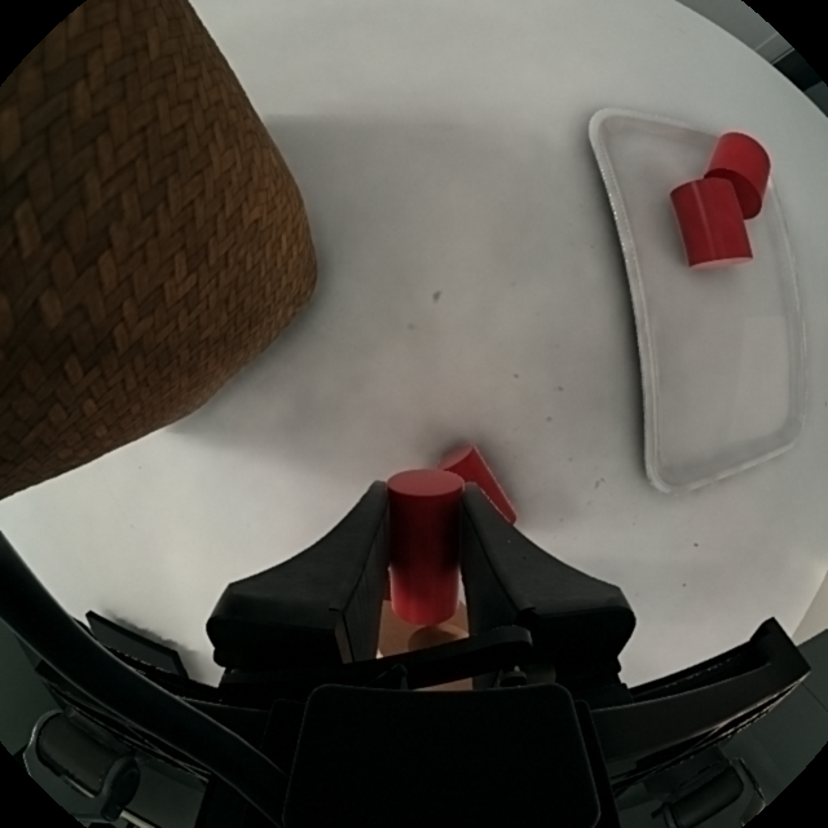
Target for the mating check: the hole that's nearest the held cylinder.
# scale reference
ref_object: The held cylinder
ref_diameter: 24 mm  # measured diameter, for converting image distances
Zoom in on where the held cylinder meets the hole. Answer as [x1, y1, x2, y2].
[270, 420, 600, 750]
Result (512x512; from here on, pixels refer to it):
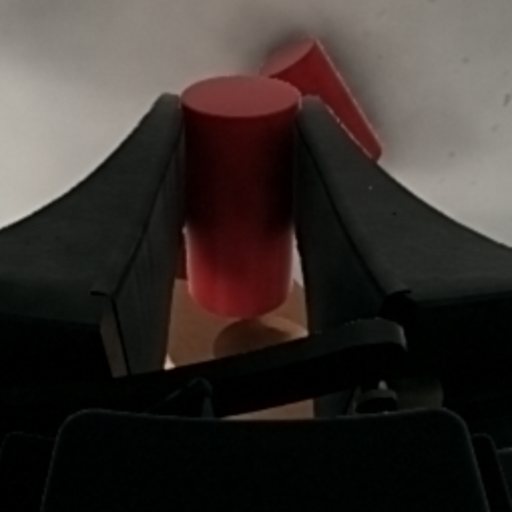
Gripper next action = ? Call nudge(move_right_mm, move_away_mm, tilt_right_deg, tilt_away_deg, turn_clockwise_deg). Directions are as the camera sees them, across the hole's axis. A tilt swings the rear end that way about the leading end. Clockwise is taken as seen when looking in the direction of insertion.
nudge(6.3, 0.5, 0, 1, 0)
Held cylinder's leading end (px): [240, 285]
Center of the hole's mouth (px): [264, 348]
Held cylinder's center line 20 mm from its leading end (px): [240, 216]
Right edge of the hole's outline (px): [315, 348]
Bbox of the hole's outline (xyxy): [213, 316, 315, 385]
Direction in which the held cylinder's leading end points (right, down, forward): [0.01, 0.98, 0.18]
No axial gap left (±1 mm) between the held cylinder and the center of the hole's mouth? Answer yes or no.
No
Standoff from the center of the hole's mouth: 22.3 mm
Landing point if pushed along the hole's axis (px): [239, 349]
